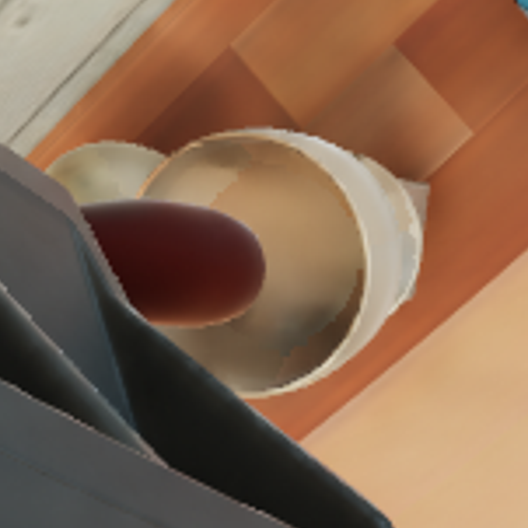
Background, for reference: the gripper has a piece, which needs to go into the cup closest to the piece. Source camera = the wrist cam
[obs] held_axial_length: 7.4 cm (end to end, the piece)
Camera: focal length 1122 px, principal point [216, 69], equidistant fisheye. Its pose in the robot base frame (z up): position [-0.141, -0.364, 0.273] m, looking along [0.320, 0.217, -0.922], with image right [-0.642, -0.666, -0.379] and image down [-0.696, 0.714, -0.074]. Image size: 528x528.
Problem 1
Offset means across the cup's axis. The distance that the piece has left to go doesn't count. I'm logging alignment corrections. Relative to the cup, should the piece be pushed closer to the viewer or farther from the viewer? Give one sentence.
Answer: It should be pushed farther from the viewer.

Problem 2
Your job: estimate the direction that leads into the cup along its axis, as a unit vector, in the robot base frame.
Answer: [0.00, 0.00, -1.00]

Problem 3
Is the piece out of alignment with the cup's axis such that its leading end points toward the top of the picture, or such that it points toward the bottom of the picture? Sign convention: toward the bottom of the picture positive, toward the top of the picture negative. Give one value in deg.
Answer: 9

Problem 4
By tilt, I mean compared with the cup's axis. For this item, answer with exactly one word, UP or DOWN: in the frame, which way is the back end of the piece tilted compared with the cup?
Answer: UP

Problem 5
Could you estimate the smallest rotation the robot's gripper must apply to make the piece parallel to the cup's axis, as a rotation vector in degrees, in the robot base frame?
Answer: [0, -11, 0]

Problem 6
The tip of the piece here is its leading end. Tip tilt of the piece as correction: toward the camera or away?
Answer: As correction, the tip should be tilted 5° away from the camera.

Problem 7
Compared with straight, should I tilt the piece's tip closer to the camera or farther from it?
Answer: Farther from the camera.

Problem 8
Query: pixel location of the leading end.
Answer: [220, 269]

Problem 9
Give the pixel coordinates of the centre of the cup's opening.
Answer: [239, 266]

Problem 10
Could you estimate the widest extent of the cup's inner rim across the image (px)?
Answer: 255 px

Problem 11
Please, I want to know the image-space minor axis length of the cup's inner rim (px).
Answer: 237 px

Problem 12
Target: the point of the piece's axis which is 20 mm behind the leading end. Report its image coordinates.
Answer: [154, 261]

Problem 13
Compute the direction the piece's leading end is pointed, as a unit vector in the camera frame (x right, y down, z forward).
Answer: [0.49, 0.20, 0.85]

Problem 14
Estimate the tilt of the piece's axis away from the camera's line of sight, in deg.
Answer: 29 deg

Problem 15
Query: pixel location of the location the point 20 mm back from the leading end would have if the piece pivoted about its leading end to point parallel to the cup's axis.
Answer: [169, 281]

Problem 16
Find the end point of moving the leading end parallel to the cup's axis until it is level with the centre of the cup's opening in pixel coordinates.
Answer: [250, 261]
